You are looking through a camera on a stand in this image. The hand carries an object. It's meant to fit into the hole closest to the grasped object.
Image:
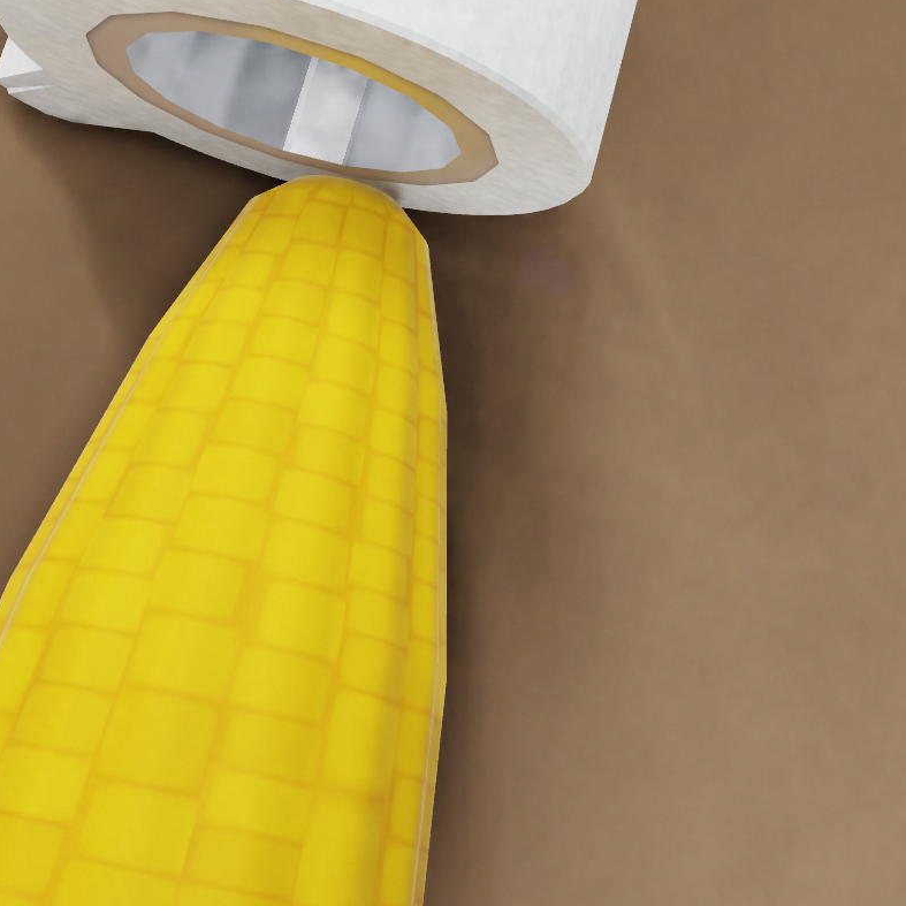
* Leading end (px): x=346, y=195
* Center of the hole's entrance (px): x=294, y=106
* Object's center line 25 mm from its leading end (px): x=285, y=427
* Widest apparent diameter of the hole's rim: 345 px
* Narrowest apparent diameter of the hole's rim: 98 px
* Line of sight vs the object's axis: 69°
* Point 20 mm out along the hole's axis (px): x=230, y=308
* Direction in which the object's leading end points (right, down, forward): [0.19, -0.90, 0.39]
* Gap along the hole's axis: 3 mm
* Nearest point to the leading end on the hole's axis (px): x=286, y=131
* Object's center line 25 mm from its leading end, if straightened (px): x=276, y=429
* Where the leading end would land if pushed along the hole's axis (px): x=353, y=172

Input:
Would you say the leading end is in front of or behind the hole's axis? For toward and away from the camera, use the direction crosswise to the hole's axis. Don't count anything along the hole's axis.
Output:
Behind

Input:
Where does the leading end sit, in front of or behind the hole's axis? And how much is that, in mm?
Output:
16 mm behind

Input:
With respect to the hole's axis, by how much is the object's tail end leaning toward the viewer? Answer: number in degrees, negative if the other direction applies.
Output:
7

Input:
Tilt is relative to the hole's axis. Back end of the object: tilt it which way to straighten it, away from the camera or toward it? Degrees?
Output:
Away from the camera, 7°

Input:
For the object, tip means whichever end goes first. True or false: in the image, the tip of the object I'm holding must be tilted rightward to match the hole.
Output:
True

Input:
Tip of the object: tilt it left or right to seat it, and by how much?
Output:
Right by 2°

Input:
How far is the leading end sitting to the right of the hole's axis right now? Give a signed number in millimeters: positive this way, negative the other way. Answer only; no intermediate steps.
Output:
7

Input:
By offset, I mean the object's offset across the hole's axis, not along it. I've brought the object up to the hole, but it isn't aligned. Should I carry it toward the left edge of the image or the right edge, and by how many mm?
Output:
The left edge, 7 mm
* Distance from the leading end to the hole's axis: 18 mm
